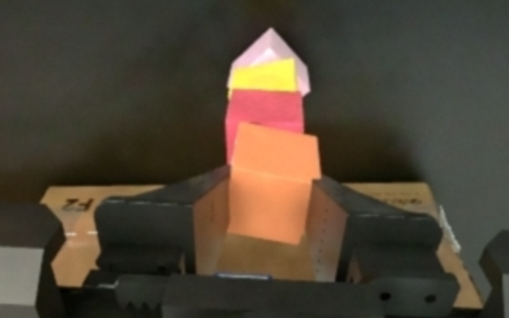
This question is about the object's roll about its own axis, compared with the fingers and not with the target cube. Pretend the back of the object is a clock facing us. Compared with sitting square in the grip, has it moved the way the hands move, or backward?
It has moved the way the hands move, 10°.
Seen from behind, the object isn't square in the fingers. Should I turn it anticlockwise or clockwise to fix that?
anticlockwise
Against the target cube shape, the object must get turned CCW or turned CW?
CCW
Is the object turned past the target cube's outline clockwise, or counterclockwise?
clockwise
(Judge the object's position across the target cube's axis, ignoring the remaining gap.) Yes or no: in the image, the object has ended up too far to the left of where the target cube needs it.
No
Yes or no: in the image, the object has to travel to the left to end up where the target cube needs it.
Yes
